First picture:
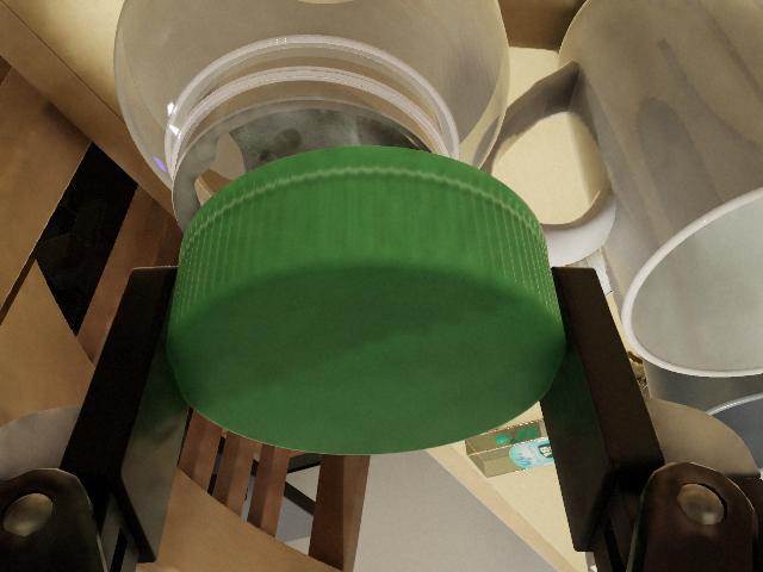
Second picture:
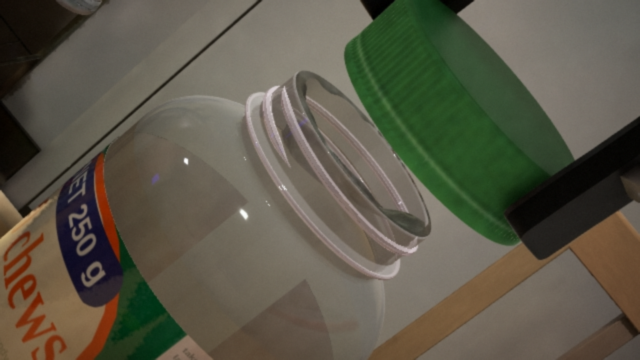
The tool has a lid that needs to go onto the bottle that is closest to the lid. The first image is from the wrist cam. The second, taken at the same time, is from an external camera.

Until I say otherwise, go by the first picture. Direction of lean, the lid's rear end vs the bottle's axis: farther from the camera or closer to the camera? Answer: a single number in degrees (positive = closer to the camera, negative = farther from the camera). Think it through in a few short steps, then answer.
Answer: Leading end at (364, 277)
10 mm back along its center line: (366, 328)
If it were straight, that would be at (366, 326)
The difference has a component of 2.4 px farther from the camera
At about 3.81 px/mm, that's 2.4 / 3.81 = 0.6 mm
Its rear end leans asin(0.6 / 10) = 3° that way, so its leading end points closer to the camera
So: -3

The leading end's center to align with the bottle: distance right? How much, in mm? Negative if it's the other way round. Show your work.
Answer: Leading end at (364, 277), bottle at (313, 213)
Gap along the axis ≈ 15.1 mm
Pushed straight on, it lands at (362, 211)
Its miss has a component of 48.7 px right
Scale that way ≈ 5.69 px/mm
Offset = 48.7 / 5.69 = 8.6 mm
So: -8.6
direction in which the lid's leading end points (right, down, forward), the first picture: [-0.03, -0.81, 0.58]
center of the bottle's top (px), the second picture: (365, 152)
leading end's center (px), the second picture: (434, 141)
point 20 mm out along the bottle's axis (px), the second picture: (432, 99)
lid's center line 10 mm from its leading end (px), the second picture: (467, 113)
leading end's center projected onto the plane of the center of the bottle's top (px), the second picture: (382, 181)

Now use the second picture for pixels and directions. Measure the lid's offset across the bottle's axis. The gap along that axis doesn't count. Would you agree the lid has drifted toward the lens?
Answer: Yes
